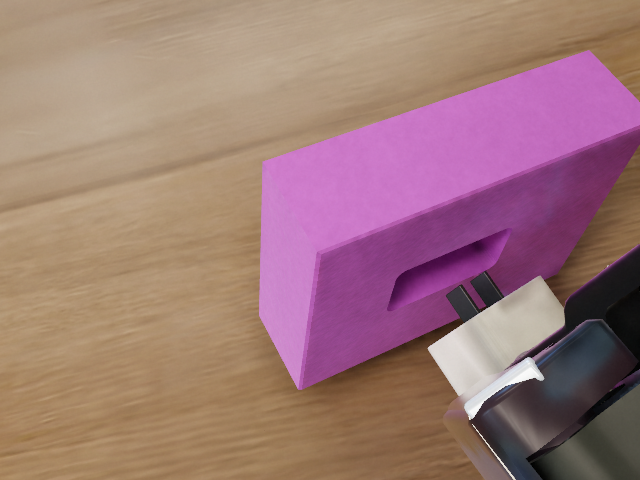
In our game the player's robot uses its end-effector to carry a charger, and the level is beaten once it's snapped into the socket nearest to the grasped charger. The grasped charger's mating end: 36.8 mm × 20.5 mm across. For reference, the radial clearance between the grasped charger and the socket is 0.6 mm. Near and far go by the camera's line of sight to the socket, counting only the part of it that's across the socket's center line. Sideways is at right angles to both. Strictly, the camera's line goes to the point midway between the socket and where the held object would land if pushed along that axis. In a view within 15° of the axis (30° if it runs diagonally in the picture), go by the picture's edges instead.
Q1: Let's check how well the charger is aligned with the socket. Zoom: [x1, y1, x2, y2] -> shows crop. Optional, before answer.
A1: [320, 170, 580, 430]
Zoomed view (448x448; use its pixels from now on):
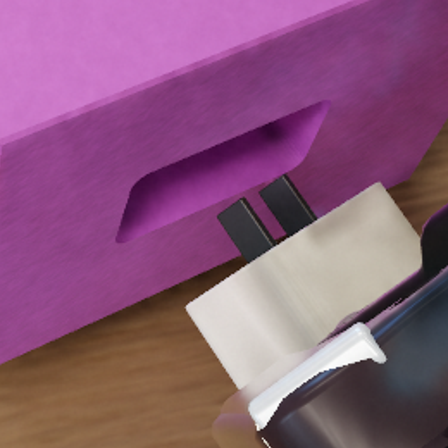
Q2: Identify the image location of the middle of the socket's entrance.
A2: [222, 172]
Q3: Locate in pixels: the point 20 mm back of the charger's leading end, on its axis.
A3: [325, 301]
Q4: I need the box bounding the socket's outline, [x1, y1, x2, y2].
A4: [112, 94, 336, 248]
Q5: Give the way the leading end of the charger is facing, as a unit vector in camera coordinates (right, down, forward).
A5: [-0.54, -0.82, 0.21]
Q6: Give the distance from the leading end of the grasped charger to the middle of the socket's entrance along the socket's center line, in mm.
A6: 7 mm
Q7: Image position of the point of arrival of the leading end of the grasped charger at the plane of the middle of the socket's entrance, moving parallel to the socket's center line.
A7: [227, 160]
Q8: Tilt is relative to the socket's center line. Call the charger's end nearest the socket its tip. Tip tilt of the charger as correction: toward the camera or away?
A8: As correction, the tip should be tilted 16° away from the camera.
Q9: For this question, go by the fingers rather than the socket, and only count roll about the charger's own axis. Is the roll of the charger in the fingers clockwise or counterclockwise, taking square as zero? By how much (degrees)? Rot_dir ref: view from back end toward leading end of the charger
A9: clockwise, 21°
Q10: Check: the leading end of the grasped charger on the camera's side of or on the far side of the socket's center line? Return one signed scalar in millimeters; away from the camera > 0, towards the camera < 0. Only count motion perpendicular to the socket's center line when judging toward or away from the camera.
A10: -3
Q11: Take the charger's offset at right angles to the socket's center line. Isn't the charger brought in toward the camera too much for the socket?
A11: Yes
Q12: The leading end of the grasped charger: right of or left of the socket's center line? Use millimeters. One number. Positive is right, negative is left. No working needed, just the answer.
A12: 2
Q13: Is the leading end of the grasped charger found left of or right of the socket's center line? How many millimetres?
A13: right, 2 mm
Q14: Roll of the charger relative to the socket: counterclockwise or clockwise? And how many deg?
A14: clockwise, 25°
